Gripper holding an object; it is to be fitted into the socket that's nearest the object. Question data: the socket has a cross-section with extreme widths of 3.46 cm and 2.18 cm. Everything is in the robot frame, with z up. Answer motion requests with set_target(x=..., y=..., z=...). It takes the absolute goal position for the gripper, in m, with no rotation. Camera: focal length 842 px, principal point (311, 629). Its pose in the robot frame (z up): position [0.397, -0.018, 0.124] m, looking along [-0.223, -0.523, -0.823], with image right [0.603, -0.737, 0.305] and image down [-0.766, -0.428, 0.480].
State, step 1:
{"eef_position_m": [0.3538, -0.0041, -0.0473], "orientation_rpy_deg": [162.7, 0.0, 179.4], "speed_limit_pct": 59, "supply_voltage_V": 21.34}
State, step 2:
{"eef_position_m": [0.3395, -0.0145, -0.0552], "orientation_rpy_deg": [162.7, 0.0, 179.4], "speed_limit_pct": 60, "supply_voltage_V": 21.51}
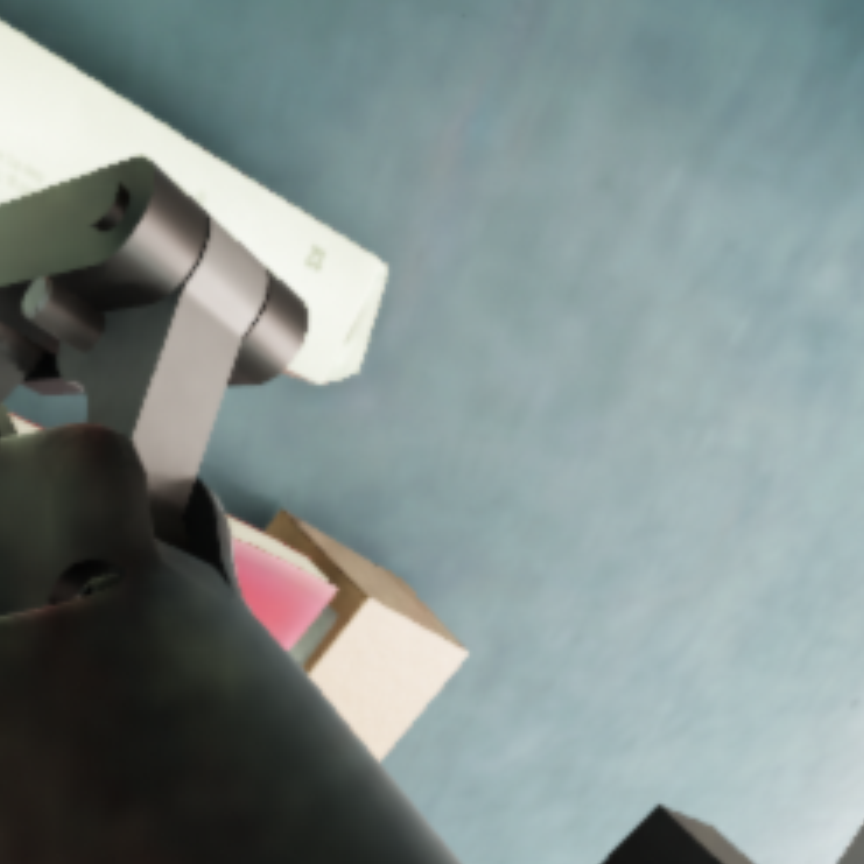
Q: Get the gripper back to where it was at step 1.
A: set_target(x=0.3538, y=-0.0041, z=-0.0473)
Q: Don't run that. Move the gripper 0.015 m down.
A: set_target(x=0.3395, y=-0.0145, z=-0.0702)
